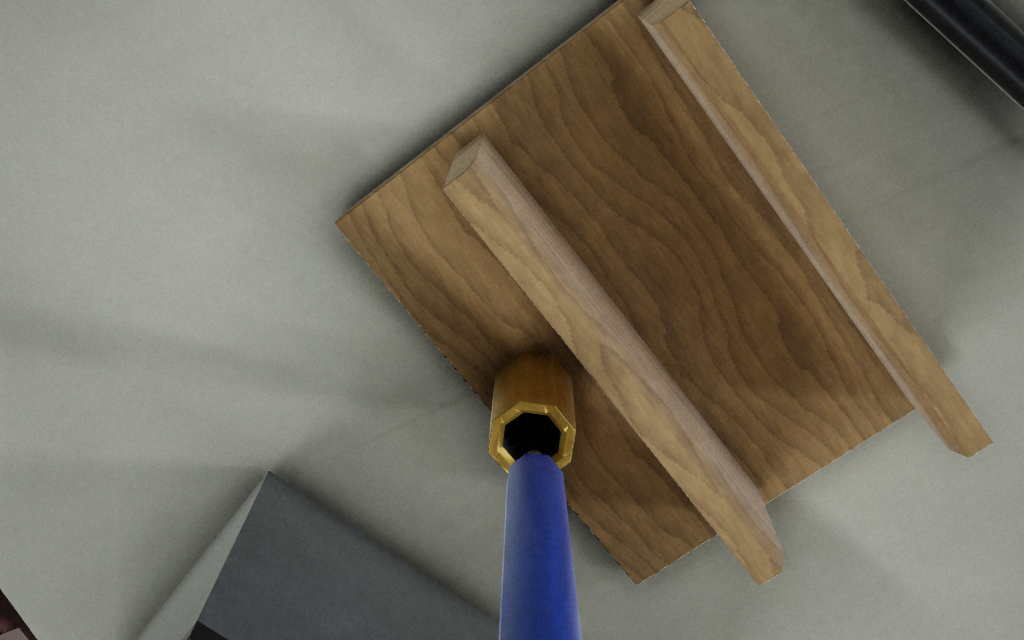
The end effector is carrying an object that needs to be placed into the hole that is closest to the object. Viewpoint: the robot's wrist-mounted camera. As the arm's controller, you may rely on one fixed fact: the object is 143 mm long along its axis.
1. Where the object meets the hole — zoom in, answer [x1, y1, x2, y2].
[420, 370, 650, 600]
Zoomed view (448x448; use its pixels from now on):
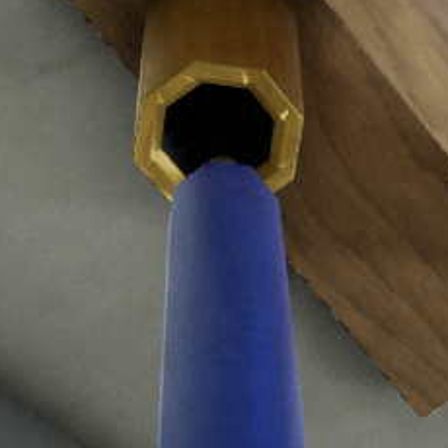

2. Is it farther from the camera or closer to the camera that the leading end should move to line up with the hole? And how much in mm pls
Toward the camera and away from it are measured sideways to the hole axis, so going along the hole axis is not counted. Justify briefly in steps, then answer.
Leading end at (221, 168), hole at (217, 139)
Gap along the axis ≈ 4.1 mm
Pushed straight in, it lands at (221, 151)
Its miss has a component of 12.0 px farther from the camera
Scale that way ≈ 8.76 px/mm
Offset = 12.0 / 8.76 = 1.4 mm
So: 1.4 mm closer

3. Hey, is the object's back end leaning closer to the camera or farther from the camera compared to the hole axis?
closer

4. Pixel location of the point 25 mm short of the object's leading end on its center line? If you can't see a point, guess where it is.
(224, 248)

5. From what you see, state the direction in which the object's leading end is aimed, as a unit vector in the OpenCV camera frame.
[0.01, -0.16, 0.99]
